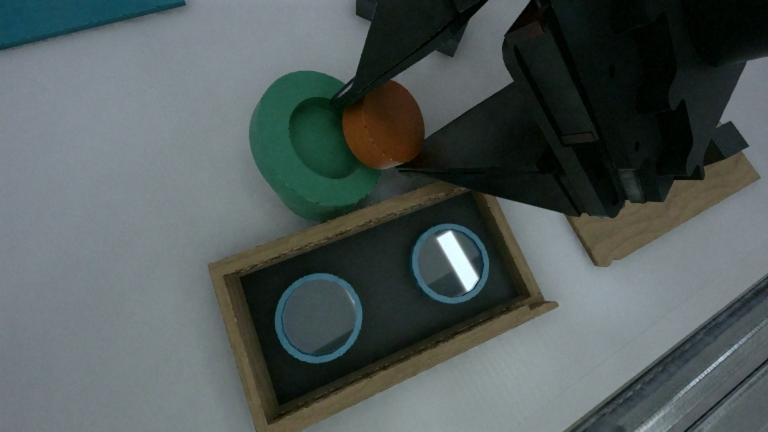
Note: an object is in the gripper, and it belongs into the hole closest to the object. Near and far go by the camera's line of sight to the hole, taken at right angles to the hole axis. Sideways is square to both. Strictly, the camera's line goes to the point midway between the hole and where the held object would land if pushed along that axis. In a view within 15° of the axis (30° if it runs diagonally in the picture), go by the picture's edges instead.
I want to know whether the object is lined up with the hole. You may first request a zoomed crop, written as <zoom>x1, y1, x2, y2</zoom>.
<zoom>240, 0, 460, 220</zoom>
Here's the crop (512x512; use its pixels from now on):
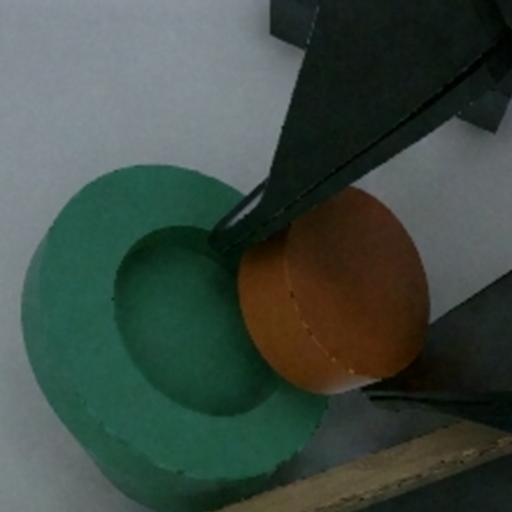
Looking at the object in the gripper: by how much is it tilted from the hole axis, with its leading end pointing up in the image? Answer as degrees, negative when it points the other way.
+4
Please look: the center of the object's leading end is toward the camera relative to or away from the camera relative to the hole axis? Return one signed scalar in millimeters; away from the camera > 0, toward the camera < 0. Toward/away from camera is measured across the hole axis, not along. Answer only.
+17
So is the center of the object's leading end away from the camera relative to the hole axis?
yes
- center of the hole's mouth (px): x=208, y=320
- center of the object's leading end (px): x=314, y=305
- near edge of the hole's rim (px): x=136, y=367
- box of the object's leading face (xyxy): [237, 215, 379, 394]
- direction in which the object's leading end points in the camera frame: [-0.64, 0.09, 0.76]
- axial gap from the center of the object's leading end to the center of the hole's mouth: 9 mm
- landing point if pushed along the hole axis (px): x=289, y=321
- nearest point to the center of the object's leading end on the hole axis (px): x=231, y=303
